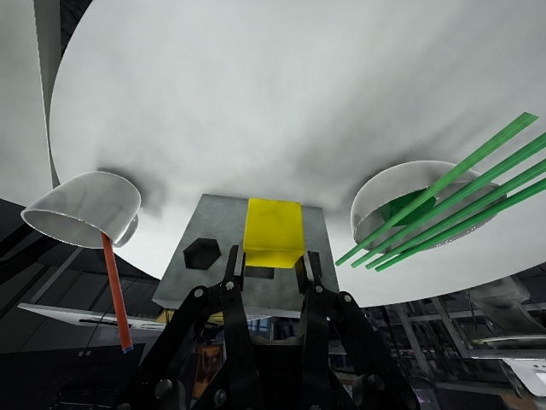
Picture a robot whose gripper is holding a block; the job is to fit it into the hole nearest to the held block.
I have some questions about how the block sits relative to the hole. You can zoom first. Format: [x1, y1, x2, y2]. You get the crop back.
[200, 200, 330, 330]
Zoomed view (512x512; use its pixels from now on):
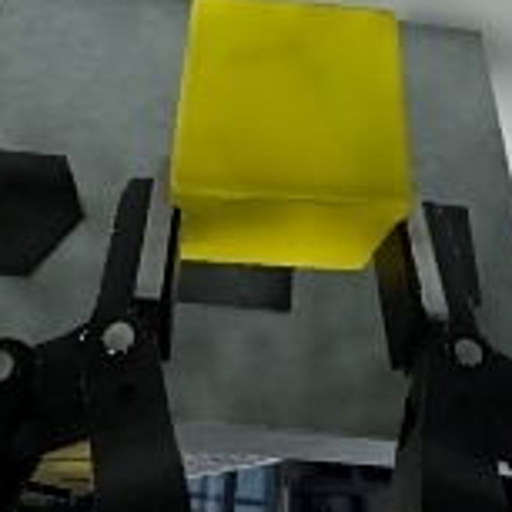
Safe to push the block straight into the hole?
Not yet. Swing the block's rear end 7° away from the camera, pivoting on its leading end. Twist it 2° clockwise, as seen from its rear end. Move the block 12.5 mm left and 6.3 mm away from the camera. Then guide it straight in.
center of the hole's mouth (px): [221, 229]
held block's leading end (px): [271, 174]
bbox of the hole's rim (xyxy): [133, 157, 297, 313]
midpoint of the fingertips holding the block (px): [280, 181]
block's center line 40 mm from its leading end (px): [288, 108]
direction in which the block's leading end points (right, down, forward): [-0.12, 0.57, 0.81]
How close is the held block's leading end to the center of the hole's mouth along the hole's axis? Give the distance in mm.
Hard to tell from this far: probably 43 to 68 mm. A closer look would help.
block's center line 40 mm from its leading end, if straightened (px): [288, 90]
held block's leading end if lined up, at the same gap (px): [230, 148]
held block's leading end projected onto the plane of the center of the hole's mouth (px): [254, 252]
